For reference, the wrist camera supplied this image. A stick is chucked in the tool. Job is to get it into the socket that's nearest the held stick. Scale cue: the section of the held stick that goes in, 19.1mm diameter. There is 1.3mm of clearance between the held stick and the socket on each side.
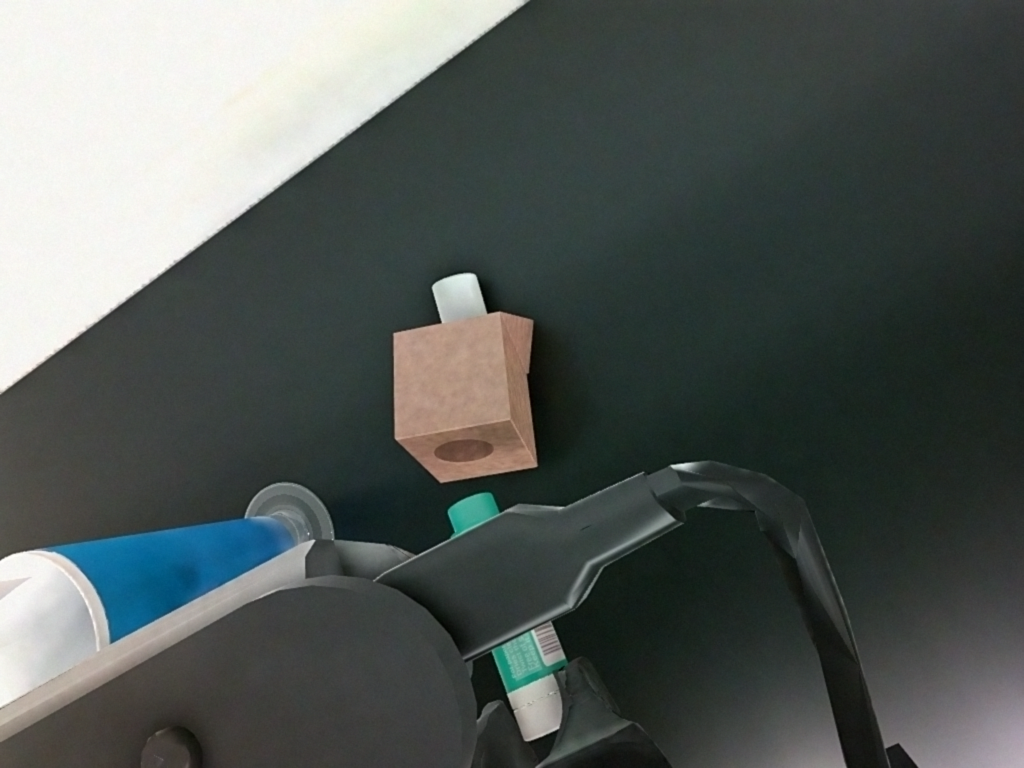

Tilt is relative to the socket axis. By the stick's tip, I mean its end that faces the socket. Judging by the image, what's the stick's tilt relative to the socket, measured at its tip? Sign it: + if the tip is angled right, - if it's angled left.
-17°
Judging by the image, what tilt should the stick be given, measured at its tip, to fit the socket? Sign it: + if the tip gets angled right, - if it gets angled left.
17°
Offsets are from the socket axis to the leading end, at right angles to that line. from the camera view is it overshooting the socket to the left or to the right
to the right
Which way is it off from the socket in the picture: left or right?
Right
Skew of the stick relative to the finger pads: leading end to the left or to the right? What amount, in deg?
2 degrees right
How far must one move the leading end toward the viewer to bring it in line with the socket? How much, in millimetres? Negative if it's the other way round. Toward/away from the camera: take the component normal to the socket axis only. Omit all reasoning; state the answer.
-15
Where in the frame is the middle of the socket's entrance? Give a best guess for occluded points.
(464, 451)
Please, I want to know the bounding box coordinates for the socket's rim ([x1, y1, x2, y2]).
[434, 439, 494, 462]
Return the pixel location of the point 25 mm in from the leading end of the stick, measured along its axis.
(499, 578)
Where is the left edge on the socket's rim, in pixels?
(433, 453)
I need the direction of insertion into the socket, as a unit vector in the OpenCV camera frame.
[-0.10, -0.88, 0.46]
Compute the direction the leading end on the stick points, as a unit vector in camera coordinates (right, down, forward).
[-0.38, -0.83, 0.40]
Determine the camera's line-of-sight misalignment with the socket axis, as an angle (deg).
68
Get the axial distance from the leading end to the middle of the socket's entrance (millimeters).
24
